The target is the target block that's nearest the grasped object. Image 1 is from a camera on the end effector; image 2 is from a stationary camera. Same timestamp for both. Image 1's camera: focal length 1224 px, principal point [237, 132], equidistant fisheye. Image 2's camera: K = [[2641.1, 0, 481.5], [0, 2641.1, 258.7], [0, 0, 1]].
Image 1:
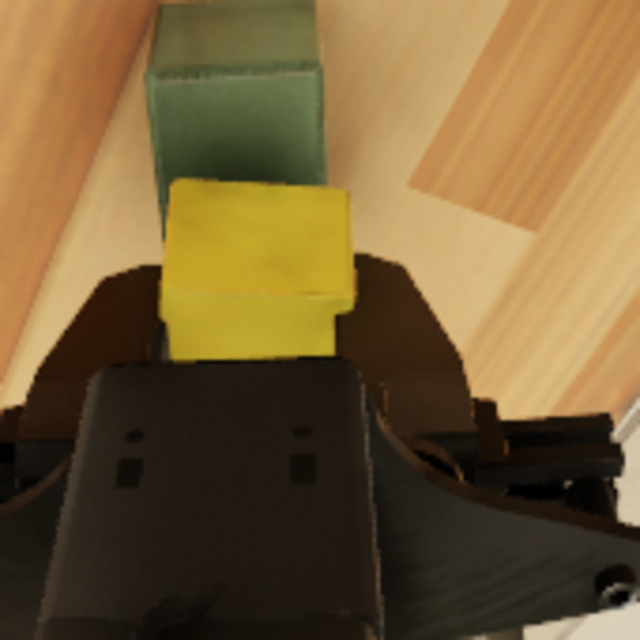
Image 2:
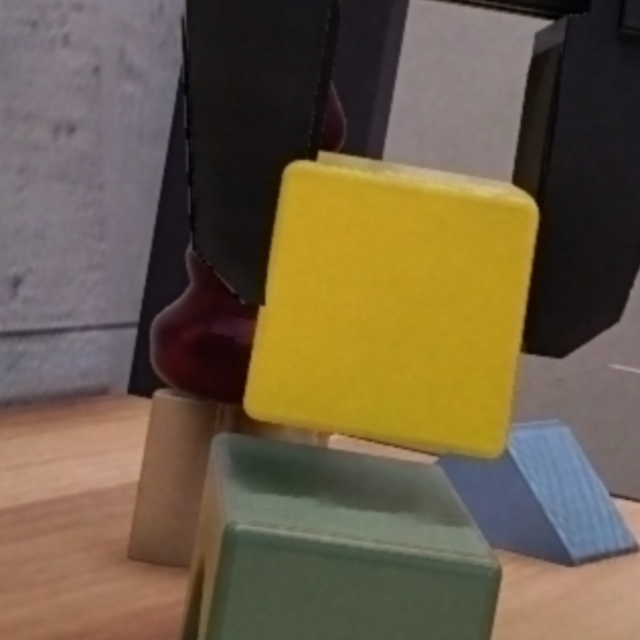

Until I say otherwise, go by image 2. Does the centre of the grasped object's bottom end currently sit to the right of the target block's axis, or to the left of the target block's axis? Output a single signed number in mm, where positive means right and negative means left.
2
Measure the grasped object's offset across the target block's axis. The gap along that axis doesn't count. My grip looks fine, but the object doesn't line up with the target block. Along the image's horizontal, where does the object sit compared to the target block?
To the right of it.
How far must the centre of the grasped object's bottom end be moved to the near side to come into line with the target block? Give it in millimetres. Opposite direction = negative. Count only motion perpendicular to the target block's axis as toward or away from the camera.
0
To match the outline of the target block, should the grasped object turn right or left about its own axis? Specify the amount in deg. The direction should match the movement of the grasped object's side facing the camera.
6.7° right
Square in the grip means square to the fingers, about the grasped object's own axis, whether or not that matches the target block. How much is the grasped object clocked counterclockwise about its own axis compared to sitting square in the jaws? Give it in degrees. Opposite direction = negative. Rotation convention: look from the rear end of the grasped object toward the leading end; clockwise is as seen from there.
-6.7
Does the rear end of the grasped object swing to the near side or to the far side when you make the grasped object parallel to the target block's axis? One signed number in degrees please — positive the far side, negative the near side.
0.6
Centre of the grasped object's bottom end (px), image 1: [256, 252]
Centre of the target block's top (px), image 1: [244, 224]
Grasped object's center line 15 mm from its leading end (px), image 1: [255, 309]
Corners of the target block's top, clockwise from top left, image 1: [142, 75], [324, 66], [332, 352], [176, 358]
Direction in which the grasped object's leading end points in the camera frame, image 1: [0.02, -0.52, 0.85]
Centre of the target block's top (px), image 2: [346, 488]
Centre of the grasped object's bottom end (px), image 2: [377, 421]
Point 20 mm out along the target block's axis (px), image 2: [375, 318]
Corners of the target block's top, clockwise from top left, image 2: [213, 427], [444, 463], [506, 562], [225, 520]
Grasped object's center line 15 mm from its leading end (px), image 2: [398, 293]
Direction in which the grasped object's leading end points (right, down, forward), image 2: [-0.17, 0.98, 0.08]
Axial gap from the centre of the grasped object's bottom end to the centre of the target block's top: 8 mm
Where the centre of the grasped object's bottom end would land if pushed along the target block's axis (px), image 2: [365, 491]
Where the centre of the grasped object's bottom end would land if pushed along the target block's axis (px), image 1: [256, 224]
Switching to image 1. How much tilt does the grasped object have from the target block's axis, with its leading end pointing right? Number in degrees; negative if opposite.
0.3
